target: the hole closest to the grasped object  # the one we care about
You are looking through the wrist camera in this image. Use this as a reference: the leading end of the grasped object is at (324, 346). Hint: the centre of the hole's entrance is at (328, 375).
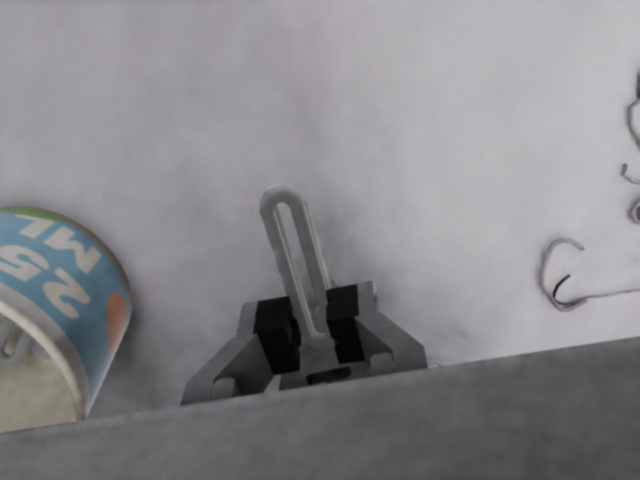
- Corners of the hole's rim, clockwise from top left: (306, 375), (351, 365), (351, 376), (305, 385)
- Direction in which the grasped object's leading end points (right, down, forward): [0.22, 0.84, 0.49]
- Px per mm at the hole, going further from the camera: 1.9
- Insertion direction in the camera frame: [0.29, 0.86, 0.41]
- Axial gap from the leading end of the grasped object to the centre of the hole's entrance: 7.9 mm
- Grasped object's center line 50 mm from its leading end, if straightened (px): (275, 213)
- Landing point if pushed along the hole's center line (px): (331, 365)
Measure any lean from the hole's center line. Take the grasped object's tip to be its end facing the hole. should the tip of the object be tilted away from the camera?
no
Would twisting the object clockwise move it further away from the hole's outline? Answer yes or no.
Yes
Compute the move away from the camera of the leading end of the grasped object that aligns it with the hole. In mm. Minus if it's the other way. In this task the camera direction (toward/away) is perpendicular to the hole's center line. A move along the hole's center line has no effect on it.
-4.6
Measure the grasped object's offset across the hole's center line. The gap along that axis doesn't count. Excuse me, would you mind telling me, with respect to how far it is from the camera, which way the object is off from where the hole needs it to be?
Too far from the camera
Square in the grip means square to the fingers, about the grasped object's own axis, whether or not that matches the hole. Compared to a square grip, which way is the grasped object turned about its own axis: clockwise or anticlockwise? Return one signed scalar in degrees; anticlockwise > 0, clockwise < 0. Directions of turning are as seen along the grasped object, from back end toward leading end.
-10
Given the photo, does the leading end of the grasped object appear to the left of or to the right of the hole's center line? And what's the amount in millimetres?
Right, 2.2 mm
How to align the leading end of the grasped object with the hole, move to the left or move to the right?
Left
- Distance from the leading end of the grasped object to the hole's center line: 5.1 mm
